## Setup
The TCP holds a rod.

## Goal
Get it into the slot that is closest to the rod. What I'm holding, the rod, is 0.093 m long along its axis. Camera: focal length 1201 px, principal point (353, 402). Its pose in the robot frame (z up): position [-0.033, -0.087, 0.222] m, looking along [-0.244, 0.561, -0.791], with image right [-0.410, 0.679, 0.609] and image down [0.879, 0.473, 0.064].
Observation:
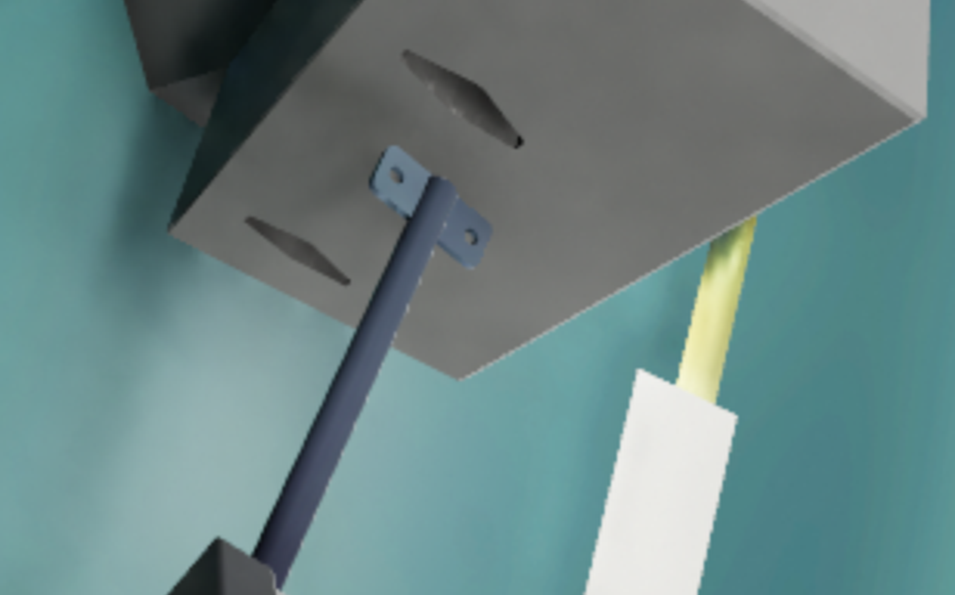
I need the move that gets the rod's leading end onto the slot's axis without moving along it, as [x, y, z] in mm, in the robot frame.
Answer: [-0.8, -2.5, 2.9]
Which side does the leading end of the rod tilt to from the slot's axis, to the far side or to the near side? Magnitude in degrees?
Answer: Far side, 0.6°
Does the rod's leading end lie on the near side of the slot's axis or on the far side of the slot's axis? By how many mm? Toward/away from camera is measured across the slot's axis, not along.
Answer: Far side, 3.9 mm
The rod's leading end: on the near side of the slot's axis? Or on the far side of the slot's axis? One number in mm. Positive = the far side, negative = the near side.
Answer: +3.9
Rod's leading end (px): (443, 185)
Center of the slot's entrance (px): (465, 98)
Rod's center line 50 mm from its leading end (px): (290, 519)
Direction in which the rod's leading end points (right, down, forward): [0.37, -0.82, 0.44]
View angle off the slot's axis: 48.6°
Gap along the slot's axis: 11.4 mm
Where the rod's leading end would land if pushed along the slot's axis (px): (460, 118)
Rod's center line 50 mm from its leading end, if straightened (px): (351, 541)
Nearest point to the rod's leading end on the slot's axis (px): (447, 166)
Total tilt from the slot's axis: 8.2°
